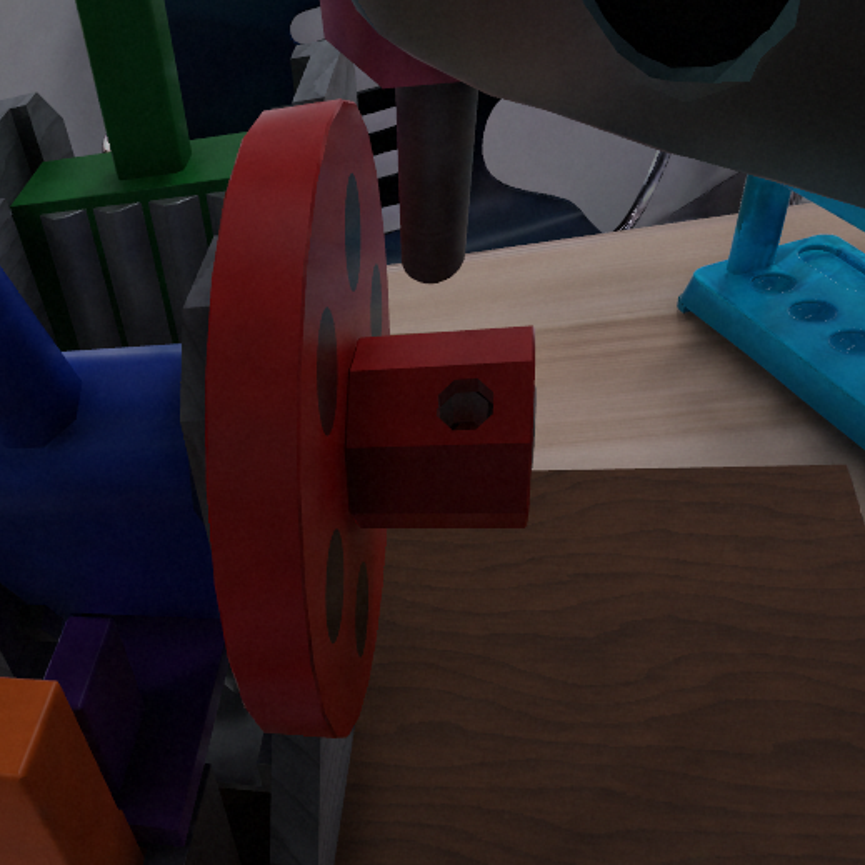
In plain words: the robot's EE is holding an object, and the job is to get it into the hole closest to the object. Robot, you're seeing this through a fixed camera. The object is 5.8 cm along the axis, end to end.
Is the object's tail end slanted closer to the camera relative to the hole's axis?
no

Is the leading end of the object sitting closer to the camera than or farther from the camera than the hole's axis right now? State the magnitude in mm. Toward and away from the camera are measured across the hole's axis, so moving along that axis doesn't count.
3.0 mm farther

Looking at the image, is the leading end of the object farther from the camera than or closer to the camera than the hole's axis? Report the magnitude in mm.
3.0 mm farther

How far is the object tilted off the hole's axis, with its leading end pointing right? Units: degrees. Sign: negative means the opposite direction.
-4

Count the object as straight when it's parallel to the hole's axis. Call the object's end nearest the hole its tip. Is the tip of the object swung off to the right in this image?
No.
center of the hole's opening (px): (465, 404)
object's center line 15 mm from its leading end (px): (435, 159)
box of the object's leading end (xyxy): [405, 242, 460, 292]

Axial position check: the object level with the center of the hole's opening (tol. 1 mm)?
no
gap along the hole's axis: 29.3 mm
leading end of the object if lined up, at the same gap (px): (454, 297)
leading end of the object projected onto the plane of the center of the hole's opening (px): (448, 381)
